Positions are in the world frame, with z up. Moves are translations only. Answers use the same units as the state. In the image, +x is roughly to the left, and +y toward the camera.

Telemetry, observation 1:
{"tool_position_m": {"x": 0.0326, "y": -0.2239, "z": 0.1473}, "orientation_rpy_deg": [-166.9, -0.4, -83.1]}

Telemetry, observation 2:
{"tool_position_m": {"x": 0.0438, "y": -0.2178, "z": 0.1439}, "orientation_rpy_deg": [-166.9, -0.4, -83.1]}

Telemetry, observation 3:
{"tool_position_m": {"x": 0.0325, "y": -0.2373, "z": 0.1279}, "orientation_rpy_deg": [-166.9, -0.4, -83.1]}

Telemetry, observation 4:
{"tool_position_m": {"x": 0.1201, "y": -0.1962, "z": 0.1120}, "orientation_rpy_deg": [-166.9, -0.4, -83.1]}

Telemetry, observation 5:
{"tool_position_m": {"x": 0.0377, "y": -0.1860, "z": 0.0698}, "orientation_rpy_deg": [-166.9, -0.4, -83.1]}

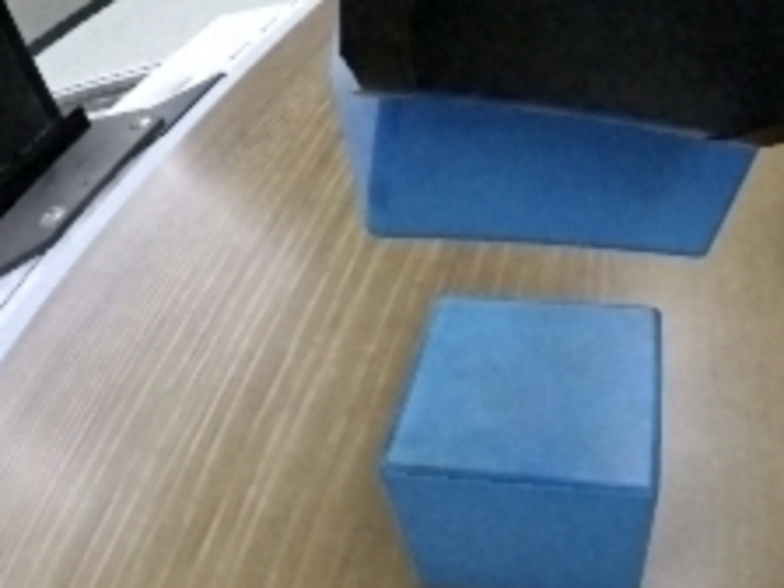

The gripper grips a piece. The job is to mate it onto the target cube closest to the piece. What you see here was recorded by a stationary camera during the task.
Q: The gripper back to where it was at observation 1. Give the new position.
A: {"x": 0.0326, "y": -0.2239, "z": 0.1473}
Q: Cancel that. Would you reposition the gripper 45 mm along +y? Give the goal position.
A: {"x": 0.0377, "y": -0.1410, "z": 0.0698}
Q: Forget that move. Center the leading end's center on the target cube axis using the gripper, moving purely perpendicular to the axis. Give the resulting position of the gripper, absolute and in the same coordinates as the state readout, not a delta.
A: {"x": 0.0375, "y": -0.1876, "z": 0.0698}
